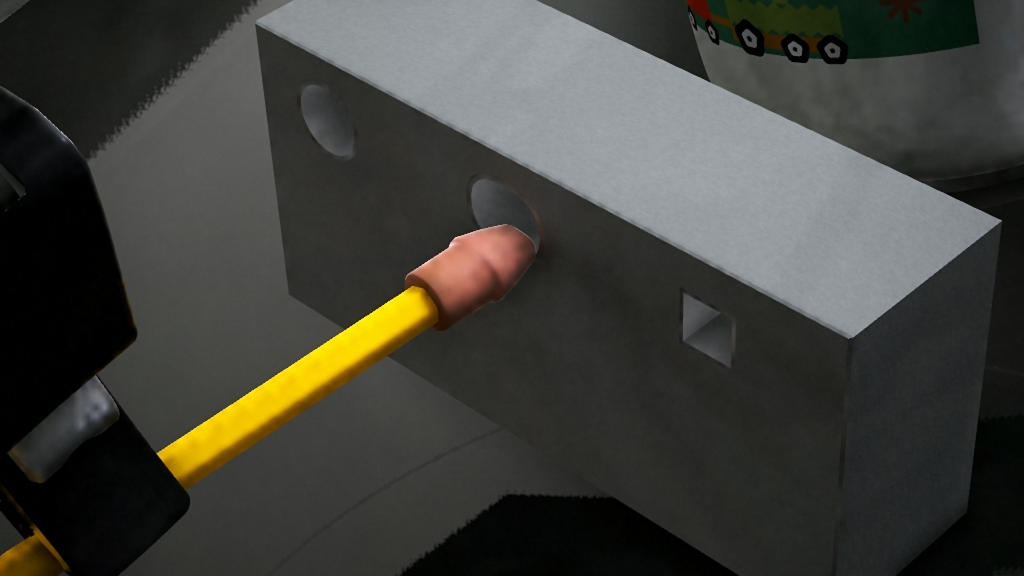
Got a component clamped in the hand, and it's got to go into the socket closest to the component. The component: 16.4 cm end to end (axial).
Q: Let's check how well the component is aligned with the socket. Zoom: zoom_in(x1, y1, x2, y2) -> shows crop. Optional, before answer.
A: zoom_in(310, 110, 670, 470)
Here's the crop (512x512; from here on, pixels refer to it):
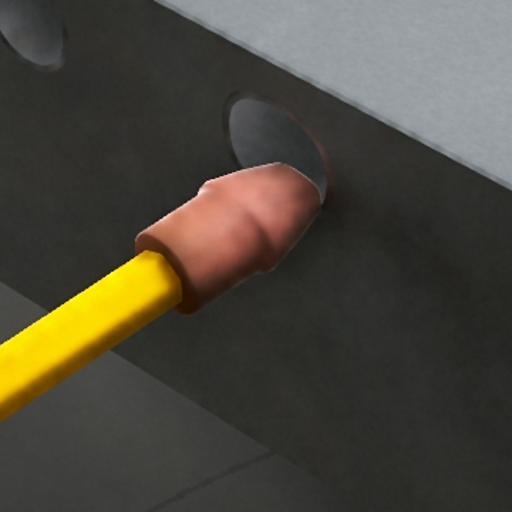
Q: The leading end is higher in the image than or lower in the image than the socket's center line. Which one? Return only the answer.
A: lower
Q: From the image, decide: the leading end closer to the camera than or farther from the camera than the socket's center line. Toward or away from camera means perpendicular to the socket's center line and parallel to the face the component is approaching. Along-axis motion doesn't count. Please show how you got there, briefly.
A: Leading end at (302, 184), socket at (277, 154)
Gap along the axis ≈ 2.5 mm
Pushed straight in, it lands at (316, 174)
Its miss has a component of 22.1 px closer to the camera
Scale that way ≈ 4.53 px/mm
Offset = 22.1 / 4.53 = 4.9 mm
Answer: closer
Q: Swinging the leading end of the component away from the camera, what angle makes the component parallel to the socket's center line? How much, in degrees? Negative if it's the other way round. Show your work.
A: If it were straight, the component would be seen about 56° from end-on
It's seen about 63° from end-on
Its tail end leans 63 - 56 = 7° farther from the camera, so its leading end points closer to the camera
Answer: 7
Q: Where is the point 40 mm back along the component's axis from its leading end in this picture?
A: (48, 351)
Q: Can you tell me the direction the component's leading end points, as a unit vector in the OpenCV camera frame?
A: [0.75, -0.50, 0.44]
